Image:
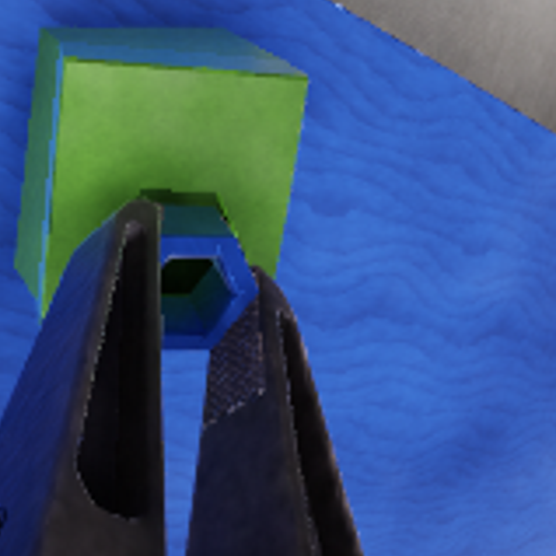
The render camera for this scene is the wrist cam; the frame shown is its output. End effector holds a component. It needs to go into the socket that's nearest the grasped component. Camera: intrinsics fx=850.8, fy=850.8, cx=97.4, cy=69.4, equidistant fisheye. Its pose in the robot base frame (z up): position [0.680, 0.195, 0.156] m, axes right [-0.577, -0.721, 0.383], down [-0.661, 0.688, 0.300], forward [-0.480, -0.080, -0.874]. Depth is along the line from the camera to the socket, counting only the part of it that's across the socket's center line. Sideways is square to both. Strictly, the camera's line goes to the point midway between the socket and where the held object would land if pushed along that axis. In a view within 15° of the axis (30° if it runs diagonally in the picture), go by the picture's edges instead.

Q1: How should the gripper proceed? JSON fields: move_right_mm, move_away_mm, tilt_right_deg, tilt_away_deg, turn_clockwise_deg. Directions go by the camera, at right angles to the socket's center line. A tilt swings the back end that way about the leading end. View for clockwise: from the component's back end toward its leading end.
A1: {"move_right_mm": 0.7, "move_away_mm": -0.1, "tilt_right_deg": -3, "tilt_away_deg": -3, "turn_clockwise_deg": 0}
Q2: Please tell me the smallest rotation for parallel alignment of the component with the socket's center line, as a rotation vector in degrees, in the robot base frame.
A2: [-2, 4, 0]
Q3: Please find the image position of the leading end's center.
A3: [171, 260]
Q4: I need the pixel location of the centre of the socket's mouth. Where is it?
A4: [172, 253]
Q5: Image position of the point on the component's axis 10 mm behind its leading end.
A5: [186, 290]
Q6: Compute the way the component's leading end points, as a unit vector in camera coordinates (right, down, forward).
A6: [-0.15, -0.24, 0.96]
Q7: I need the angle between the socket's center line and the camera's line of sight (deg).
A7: 27
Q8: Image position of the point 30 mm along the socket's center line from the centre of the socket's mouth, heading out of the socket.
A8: [211, 346]
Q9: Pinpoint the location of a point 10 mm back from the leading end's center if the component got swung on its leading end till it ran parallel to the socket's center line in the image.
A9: [182, 288]
